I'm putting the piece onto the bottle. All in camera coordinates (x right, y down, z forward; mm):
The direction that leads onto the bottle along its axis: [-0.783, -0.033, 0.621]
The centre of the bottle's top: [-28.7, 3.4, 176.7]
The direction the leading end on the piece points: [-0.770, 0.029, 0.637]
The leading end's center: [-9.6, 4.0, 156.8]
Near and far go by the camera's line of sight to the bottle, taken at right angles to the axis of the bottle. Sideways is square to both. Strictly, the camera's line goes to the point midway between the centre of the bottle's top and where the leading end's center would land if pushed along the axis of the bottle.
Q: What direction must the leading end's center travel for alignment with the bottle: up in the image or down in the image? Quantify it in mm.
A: 0 mm

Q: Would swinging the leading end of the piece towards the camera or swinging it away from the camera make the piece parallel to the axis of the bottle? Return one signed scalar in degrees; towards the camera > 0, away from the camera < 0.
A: 1.4

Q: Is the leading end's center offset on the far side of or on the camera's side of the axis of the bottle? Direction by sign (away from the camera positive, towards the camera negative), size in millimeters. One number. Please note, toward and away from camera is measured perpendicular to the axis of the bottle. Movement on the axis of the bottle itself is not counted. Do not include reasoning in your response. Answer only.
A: -4

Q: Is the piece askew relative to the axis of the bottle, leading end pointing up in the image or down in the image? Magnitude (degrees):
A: 3.5° down
